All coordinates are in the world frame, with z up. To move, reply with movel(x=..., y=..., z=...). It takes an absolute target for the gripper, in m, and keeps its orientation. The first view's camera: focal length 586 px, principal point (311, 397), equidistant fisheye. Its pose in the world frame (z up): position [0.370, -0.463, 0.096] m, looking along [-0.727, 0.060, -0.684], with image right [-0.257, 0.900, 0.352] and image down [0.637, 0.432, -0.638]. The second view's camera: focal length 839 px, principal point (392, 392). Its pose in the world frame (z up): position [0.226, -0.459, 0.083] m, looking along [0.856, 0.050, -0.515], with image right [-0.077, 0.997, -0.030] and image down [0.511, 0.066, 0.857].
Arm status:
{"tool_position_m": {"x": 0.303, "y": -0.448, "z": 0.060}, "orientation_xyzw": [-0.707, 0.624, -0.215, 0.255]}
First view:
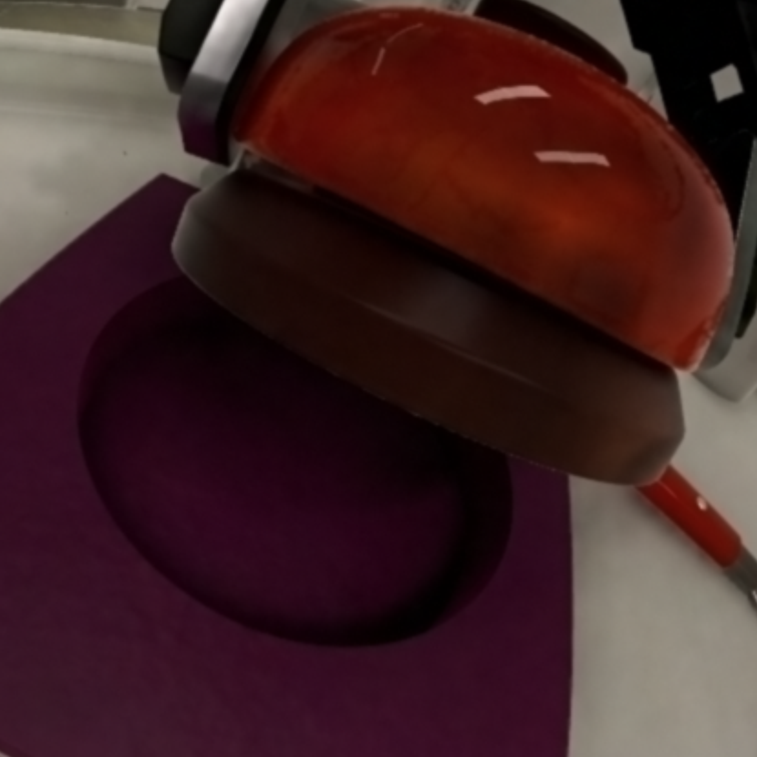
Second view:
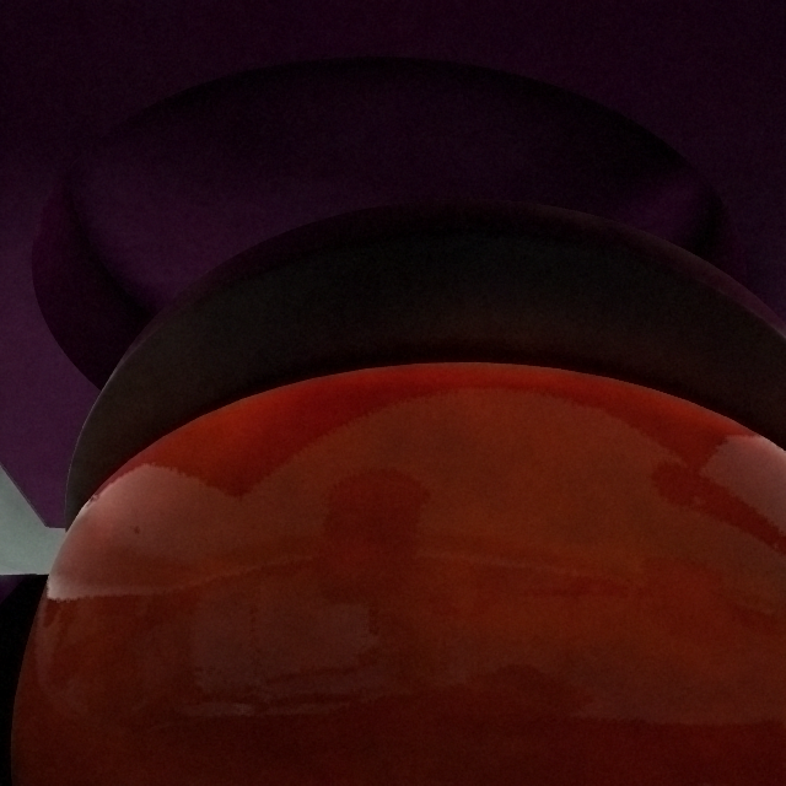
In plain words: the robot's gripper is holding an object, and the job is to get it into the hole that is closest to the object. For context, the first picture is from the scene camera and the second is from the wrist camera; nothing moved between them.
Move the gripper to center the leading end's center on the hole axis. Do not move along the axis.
movel(x=0.303, y=-0.455, z=0.060)

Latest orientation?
[-0.707, 0.624, -0.215, 0.255]

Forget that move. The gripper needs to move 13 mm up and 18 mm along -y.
movel(x=0.303, y=-0.466, z=0.073)
